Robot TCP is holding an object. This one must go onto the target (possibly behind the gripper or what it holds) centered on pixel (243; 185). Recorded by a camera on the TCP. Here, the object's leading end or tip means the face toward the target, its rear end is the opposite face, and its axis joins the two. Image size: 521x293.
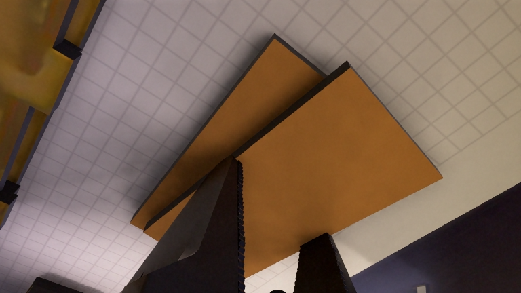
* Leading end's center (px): [274, 196]
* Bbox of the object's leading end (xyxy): [137, 58, 436, 276]
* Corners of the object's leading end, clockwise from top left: [137, 221], [350, 58], [436, 168], [231, 276]
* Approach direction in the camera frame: [0.03, -0.59, 0.80]
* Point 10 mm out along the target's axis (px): [239, 219]
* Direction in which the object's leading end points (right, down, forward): [0.02, -0.59, 0.80]
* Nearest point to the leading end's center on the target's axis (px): [242, 188]
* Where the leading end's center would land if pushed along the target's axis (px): [274, 193]
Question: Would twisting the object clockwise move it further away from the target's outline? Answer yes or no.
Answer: Yes
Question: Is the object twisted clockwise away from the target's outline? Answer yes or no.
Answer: Yes
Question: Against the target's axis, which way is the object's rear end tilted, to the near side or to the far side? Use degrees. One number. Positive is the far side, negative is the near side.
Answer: 0
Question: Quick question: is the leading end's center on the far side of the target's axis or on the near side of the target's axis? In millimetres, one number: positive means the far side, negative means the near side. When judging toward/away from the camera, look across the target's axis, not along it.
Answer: 2
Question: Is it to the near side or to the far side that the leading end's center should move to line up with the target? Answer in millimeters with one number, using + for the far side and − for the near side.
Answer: -2
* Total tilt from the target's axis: 0°
